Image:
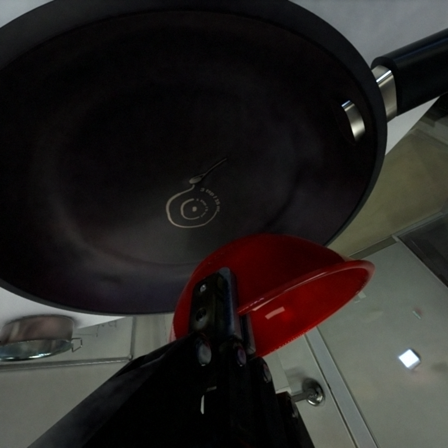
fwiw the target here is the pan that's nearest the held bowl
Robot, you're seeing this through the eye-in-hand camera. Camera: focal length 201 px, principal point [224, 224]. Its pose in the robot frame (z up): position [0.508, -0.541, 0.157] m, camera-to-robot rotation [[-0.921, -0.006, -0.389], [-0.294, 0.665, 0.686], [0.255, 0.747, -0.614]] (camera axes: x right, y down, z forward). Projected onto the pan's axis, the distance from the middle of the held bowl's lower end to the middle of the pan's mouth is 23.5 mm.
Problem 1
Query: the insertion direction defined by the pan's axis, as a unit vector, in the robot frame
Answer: [0.00, 0.00, -1.00]
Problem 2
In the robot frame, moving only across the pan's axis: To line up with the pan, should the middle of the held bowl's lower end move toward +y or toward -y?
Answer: -y
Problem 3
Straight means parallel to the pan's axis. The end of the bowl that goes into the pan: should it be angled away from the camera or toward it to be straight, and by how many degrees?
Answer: Toward the camera, 3°
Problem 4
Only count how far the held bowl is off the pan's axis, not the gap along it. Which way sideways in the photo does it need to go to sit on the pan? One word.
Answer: left
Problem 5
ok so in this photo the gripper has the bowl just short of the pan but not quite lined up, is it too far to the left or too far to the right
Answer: too far to the right
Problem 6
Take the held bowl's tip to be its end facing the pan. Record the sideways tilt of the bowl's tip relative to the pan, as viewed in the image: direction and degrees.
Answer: Left, 8°
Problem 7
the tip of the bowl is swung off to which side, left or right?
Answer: left
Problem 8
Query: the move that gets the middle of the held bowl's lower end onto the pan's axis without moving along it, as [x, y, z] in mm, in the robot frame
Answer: [25.7, -2.2, 0.0]
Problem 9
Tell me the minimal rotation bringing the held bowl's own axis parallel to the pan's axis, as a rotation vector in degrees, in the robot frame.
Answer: [-6, 6, 0]
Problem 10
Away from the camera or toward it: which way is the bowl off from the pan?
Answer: away
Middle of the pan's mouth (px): [208, 249]
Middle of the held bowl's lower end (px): [240, 271]
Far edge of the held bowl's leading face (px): [244, 291]
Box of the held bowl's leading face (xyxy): [188, 233, 286, 300]
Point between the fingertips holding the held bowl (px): [219, 280]
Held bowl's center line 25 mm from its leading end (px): [253, 296]
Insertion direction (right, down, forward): [-0.25, -0.75, 0.61]
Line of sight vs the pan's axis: 58°
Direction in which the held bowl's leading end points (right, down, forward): [-0.38, -0.67, 0.64]
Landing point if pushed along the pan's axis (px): [232, 249]
